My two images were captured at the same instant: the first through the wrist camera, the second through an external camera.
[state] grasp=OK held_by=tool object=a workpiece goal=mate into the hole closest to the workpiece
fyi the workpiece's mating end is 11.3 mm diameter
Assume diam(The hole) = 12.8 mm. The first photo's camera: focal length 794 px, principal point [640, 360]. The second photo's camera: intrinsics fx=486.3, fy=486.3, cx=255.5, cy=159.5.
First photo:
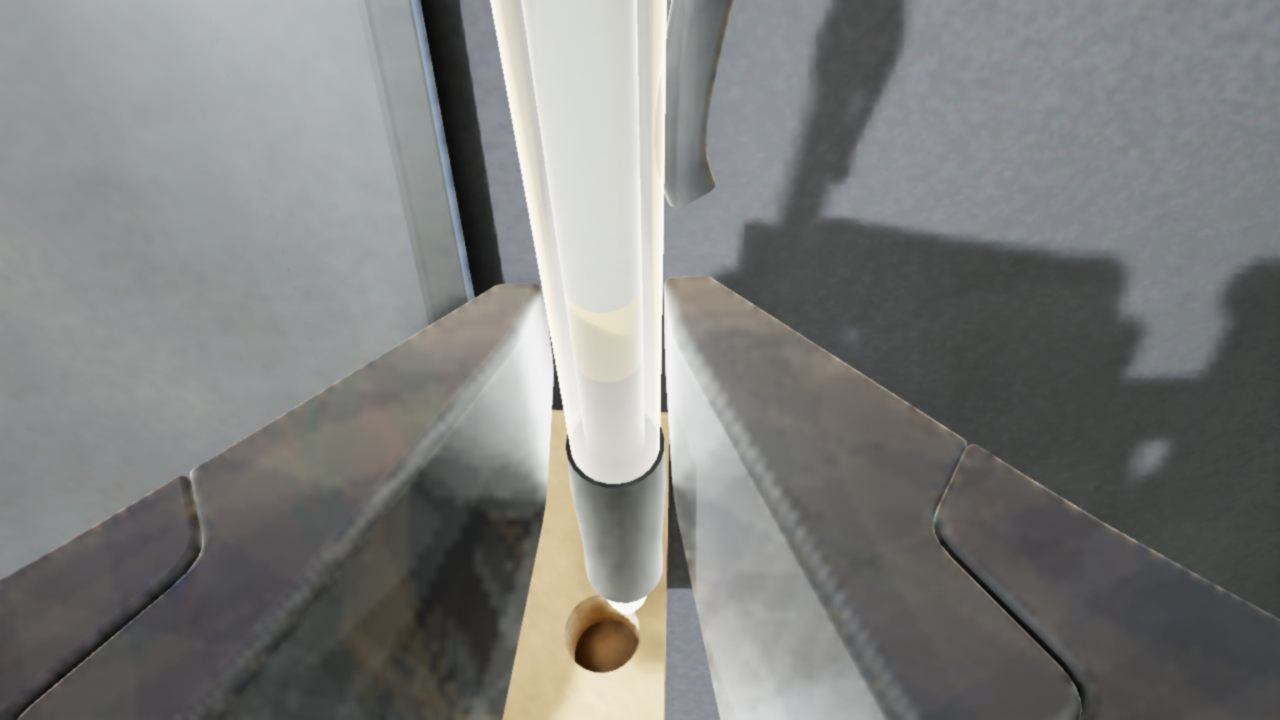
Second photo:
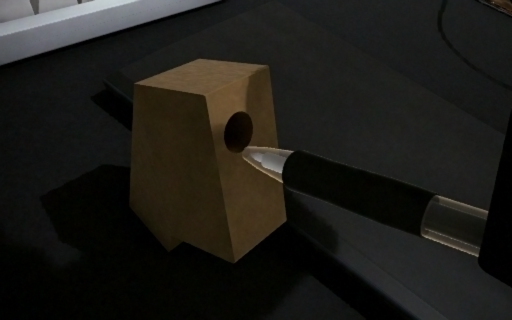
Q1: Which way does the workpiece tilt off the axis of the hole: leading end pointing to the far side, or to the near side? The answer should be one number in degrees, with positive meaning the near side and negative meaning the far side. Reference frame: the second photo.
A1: 2

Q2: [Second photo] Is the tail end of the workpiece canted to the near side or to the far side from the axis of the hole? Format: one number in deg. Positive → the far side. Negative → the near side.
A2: 2

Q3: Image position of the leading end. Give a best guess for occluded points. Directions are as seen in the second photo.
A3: [246, 152]

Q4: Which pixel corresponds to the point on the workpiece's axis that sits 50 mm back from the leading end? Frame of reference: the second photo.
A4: [408, 208]

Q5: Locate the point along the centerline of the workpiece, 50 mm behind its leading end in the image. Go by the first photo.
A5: [615, 464]

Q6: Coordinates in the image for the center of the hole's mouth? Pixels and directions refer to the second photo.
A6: [238, 132]

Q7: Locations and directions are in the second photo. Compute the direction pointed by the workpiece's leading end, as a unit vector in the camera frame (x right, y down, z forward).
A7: [-0.77, -0.27, 0.58]

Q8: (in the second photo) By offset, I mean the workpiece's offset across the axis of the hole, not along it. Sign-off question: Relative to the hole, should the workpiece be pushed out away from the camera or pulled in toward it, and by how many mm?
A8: Out away from the camera, 2 mm

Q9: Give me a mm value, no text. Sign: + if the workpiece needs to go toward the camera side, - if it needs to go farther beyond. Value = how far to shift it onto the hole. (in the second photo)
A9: -2

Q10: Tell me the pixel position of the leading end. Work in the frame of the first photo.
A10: [627, 603]

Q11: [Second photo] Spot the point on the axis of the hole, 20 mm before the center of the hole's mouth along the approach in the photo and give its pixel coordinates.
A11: [292, 144]

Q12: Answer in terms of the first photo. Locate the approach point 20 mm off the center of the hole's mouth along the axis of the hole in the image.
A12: [594, 604]

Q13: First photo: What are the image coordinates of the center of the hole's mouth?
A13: [602, 632]

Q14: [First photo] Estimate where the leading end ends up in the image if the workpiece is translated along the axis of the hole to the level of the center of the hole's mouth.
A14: [628, 611]

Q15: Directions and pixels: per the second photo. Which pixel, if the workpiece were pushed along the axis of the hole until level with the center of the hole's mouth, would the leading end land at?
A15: [231, 148]

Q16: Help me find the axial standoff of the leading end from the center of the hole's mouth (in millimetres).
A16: 6 mm

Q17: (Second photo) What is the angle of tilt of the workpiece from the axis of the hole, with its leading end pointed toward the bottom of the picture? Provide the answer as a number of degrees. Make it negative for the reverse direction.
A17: -4

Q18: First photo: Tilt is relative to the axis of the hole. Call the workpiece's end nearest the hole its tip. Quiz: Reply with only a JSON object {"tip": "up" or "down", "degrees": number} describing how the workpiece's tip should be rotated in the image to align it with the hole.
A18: {"tip": "up", "degrees": 4}

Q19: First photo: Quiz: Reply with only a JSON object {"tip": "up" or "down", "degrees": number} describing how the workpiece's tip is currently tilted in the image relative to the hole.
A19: {"tip": "down", "degrees": 4}

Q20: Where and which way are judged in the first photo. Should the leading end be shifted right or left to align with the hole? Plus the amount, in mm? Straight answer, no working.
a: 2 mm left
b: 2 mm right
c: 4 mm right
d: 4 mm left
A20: d

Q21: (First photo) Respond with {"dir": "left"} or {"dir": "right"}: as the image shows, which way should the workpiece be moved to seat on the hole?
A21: {"dir": "left"}
